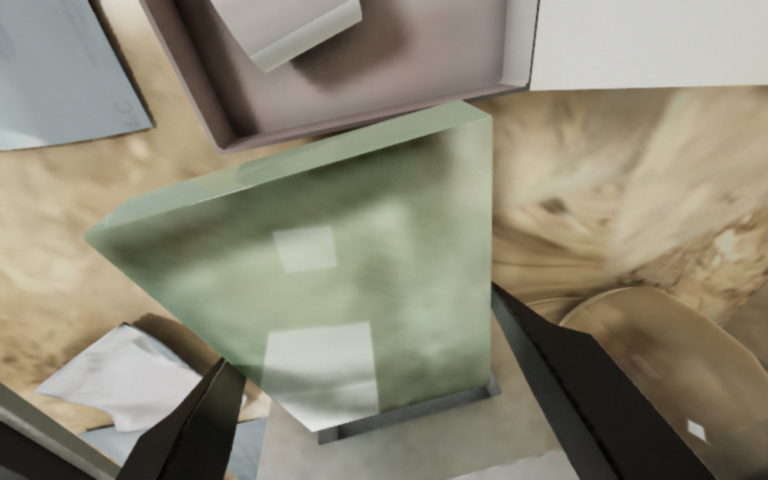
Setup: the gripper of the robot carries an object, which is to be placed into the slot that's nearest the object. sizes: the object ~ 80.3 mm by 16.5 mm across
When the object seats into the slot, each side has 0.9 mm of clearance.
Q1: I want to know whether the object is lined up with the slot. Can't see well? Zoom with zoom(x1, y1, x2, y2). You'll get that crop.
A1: zoom(230, 60, 650, 480)
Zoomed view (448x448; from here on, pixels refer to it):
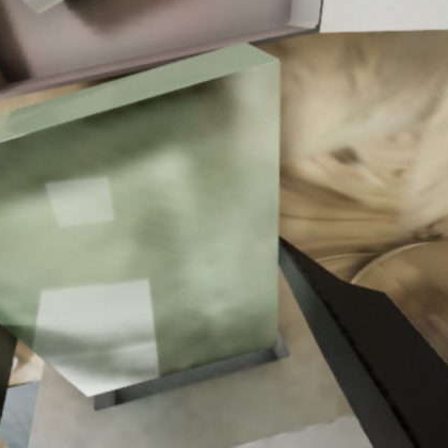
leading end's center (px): [178, 351]
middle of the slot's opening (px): [187, 360]
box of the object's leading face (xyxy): [86, 309, 278, 398]
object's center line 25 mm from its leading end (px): [164, 323]
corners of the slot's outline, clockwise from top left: [95, 365], [270, 315], [291, 356], [93, 411]
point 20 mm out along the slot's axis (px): [178, 336]
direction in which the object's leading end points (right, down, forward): [0.23, 0.76, 0.61]
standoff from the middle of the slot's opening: 3.9 mm
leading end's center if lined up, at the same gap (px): [185, 356]
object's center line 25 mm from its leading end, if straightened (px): [164, 318]
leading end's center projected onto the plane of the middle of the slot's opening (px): [179, 356]

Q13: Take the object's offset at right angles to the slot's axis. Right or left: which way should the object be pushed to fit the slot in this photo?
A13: It should be pushed to the right.

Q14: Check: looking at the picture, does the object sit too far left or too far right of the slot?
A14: Too far left

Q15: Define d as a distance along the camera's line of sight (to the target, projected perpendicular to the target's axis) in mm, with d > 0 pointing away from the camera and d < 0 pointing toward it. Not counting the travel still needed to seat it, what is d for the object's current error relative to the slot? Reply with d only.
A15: 3.2

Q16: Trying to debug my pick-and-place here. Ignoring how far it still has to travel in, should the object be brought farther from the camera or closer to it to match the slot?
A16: Closer

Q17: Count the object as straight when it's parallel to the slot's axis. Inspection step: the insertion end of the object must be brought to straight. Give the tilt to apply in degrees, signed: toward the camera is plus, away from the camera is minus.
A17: 4°

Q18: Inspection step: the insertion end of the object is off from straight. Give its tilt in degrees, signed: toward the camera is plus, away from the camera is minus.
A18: -4°

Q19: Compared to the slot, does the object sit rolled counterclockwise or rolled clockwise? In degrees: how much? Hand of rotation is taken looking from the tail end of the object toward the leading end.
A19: clockwise, 1°
